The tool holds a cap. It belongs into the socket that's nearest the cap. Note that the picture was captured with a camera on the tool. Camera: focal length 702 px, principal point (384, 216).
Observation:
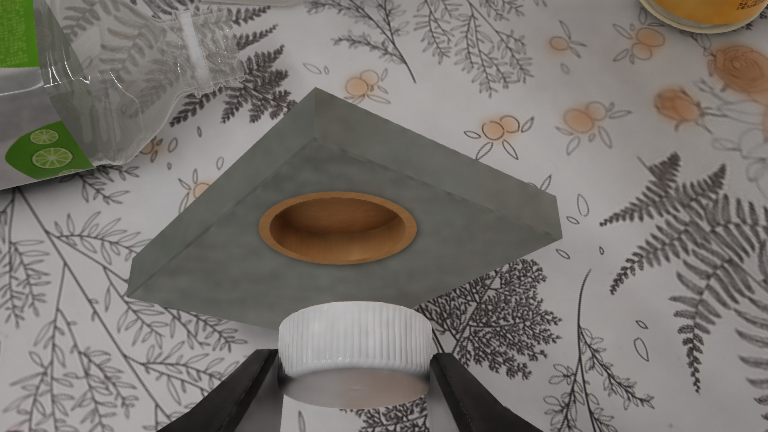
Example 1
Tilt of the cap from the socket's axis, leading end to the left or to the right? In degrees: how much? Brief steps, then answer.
Leading end at (355, 330)
10 mm back along its center line: (355, 375)
If it were straight, that would be at (355, 376)
The difference has a component of 0.0 px to the right
At about 4.78 px/mm, that's 0.0 / 4.78 = 0.0 mm
Its tail end leans asin(0.0 / 10) = 0° that way
So: 0°
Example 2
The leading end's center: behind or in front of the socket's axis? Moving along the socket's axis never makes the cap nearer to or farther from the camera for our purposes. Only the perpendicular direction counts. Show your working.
Leading end at (355, 330), socket at (338, 231)
Gap along the axis ≈ 28.4 mm
Pushed straight in, it lands at (355, 215)
Its miss has a component of 16.5 px toward the viewer
Scale that way ≈ 1.95 px/mm
Offset = 16.5 / 1.95 = 8.5 mm
So: In front
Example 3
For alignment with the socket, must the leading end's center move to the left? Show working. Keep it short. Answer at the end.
Leading end at (355, 330), socket at (338, 231)
Gap along the axis ≈ 28.4 mm
Pushed straight in, it lands at (355, 215)
Its miss has a component of 17.3 px to the right
Scale that way ≈ 4.16 px/mm
Offset = 17.3 / 4.16 = 4.2 mm
So: Yes
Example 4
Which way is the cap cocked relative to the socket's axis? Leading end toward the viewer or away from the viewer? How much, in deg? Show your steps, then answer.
If it were straight, the cap would be seen about 71° from end-on
It's seen about 69° from end-on
Its tail end leans 71 - 69 = 2° toward the viewer, so its leading end points away from the viewer
So: Away, 2°
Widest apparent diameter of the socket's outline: 137 px
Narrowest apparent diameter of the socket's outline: 63 px
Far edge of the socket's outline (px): (338, 260)
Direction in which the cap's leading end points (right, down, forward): [-0.02, -0.87, 0.50]
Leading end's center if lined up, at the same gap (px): (336, 343)
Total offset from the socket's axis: 9.4 mm
